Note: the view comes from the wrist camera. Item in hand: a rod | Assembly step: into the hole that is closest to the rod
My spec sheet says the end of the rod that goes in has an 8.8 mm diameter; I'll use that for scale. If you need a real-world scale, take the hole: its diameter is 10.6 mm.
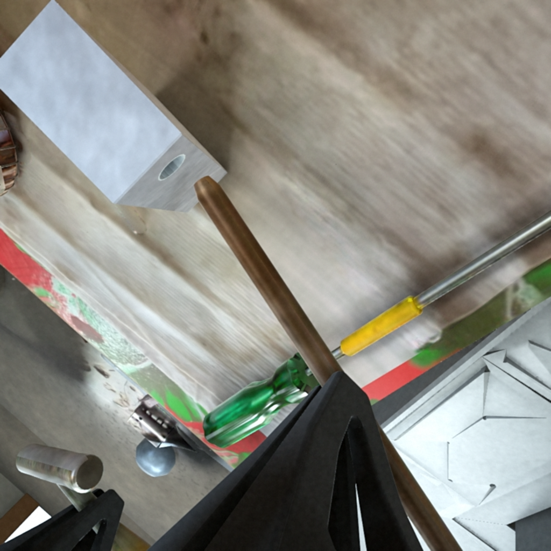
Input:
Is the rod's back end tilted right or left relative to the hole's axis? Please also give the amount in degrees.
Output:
left, 10°
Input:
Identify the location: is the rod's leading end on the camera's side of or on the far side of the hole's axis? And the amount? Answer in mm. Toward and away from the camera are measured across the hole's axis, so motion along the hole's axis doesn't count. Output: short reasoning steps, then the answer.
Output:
Leading end at x=201, y=181, hole at x=171, y=167
Gap along the axis ≈ 9.3 mm
Pushed straight in, it lands at x=181, y=160
Its miss has a component of 1.6 px away from the camera
Scale that way ≈ 0.9 px/mm
Offset = 1.6 / 0.9 = 1.8 mm
So: far side, 1.8 mm
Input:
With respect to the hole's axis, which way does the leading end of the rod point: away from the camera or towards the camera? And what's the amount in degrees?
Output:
away, 4°
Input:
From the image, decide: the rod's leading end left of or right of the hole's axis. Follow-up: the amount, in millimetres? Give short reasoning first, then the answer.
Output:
Leading end at x=201, y=181, hole at x=171, y=167
Gap along the axis ≈ 9.3 mm
Pushed straight in, it lands at x=181, y=160
Its miss has a component of 11.9 px right
Scale that way ≈ 3.07 px/mm
Offset = 11.9 / 3.07 = 3.9 mm
So: right, 3.9 mm
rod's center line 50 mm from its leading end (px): x=285, y=308
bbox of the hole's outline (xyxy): [159, 155, 184, 179]
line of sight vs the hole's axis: 74°
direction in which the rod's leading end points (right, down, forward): [-0.55, -0.83, 0.00]
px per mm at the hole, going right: 3.1
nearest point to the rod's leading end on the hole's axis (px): x=192, y=188
